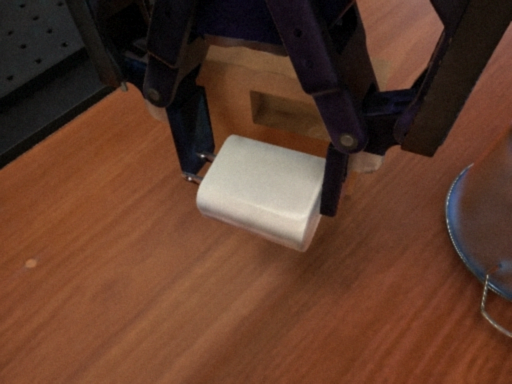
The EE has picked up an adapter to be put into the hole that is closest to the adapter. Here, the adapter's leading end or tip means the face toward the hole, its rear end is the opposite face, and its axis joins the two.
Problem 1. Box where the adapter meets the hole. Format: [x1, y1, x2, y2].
[160, 40, 410, 290]
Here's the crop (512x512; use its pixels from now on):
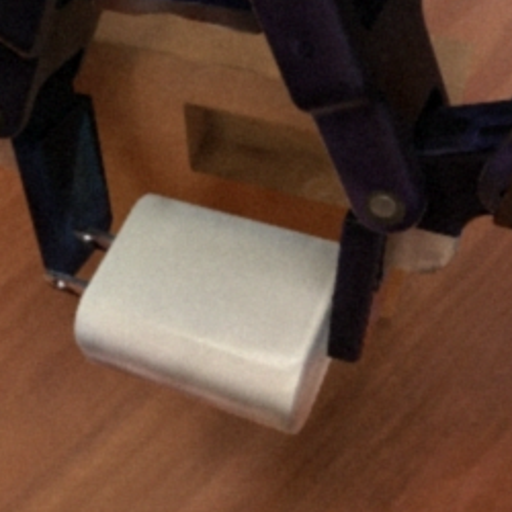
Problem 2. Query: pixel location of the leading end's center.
(255, 235)
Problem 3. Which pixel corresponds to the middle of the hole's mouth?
(284, 160)
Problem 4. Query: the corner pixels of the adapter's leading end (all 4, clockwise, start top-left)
(153, 188), (360, 242), (358, 283), (166, 229)
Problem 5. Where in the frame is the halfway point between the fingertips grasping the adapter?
(209, 300)
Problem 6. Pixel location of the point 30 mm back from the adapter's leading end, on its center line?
(199, 350)
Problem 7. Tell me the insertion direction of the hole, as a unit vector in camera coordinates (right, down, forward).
[0.32, -0.84, 0.43]
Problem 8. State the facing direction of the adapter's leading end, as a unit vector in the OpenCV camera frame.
[0.41, -0.82, 0.40]
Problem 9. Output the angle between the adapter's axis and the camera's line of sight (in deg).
59°
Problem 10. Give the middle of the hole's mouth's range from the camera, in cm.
18.9 cm
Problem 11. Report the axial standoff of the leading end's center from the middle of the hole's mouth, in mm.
23 mm
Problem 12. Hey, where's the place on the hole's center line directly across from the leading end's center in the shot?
(255, 240)
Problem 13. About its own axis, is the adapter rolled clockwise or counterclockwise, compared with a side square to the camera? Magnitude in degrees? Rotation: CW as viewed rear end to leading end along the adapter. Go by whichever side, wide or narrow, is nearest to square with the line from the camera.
counterclockwise, 20°
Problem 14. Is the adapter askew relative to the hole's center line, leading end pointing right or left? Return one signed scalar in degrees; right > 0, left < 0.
+5
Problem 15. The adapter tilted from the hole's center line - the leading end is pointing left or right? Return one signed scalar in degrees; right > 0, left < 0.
+5
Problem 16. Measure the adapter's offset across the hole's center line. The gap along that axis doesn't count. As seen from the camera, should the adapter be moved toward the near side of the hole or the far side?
far
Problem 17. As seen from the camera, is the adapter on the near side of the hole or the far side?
near
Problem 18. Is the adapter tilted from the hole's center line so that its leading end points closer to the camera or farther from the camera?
closer
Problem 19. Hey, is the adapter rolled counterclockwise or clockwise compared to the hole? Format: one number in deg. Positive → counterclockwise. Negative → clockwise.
+6
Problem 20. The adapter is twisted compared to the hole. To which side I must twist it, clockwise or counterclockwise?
Clockwise
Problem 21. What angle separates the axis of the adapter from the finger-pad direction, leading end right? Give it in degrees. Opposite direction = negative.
+1
